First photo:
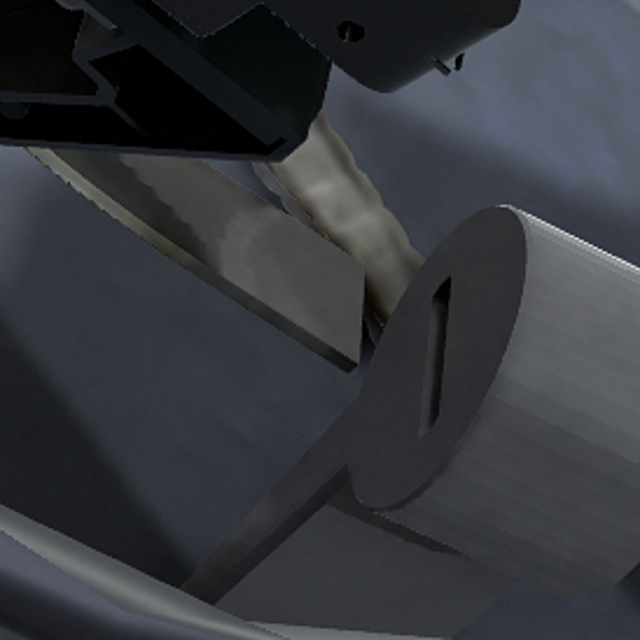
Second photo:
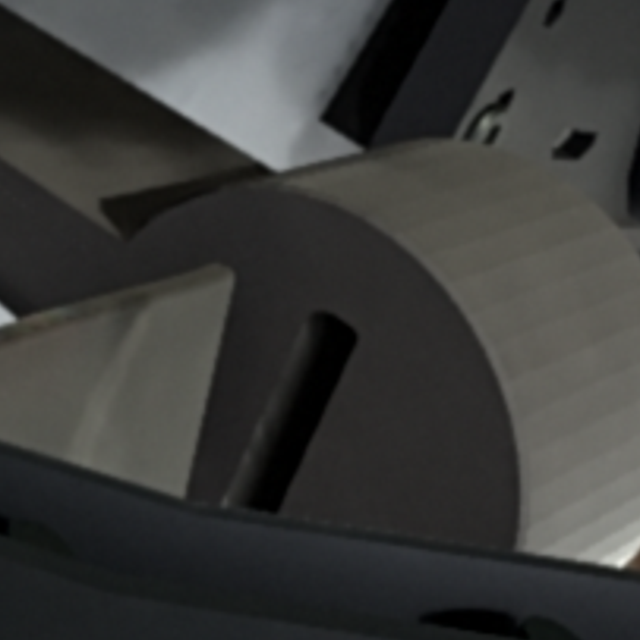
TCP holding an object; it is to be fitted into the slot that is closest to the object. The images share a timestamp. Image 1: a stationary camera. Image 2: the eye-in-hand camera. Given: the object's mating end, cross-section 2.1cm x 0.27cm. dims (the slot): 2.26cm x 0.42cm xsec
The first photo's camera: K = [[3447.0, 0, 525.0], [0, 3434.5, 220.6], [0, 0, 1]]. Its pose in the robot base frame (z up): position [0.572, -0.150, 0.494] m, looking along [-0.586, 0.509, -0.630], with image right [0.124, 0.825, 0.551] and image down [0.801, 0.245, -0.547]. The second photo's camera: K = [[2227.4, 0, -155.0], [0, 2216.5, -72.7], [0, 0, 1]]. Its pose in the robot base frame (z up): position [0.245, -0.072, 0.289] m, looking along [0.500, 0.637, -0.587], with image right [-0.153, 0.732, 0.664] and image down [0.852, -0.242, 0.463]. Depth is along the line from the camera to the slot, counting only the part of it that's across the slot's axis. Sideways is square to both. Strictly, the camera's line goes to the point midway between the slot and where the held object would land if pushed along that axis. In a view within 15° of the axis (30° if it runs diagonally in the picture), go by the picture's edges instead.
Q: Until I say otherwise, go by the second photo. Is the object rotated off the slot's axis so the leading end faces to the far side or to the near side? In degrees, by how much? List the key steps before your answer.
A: Leading end at (196,401)
10 mm back along its center line: (120,431)
If it were straight, that would be at (112,431)
The difference has a component of 7.8 px to the near side
At about 11.53 px/mm, that's 7.8 / 11.53 = 0.7 mm
Its tail end leans asin(0.7 / 10) = 4° that way, so its leading end points to the far side
=> far side, 4°
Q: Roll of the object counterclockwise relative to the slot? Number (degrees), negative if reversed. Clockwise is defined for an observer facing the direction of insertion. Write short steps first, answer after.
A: Across its leading end, its midline runs from (168,533) to (224,265)
Matched to the slot, that would run from (142,517) to (252,280)
So it's rolled about 13° counterclockwise
=> 13
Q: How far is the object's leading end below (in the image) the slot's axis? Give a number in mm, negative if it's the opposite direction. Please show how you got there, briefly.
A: Leading end at (196,401), slot at (279,443)
Gap along the axis ≈ 8.1 mm
Pushed straight in, it lands at (259,378)
Its miss has a component of 68.7 px toward the top of the picture
Scale that way ≈ 14.12 px/mm
Offset = 68.7 / 14.12 = 4.9 mm
=> -4.9
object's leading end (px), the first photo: (361,321)
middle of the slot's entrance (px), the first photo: (435,355)
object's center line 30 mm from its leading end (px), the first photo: (140,196)
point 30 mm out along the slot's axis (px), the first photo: (206,247)
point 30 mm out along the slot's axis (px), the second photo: (22,549)
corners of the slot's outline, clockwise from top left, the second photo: (314,300), (361,333), (245,583), (201,547)
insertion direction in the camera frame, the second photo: [0.68, -0.05, 0.73]
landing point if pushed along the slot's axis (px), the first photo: (421,349)
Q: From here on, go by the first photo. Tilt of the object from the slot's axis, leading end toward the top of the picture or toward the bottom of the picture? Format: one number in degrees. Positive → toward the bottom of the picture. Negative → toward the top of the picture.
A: 4
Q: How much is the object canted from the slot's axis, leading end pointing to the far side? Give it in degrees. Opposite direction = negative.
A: 1
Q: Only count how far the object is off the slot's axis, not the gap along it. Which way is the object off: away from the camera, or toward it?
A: away
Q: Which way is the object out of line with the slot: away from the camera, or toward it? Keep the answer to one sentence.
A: It is out of line away from the camera.
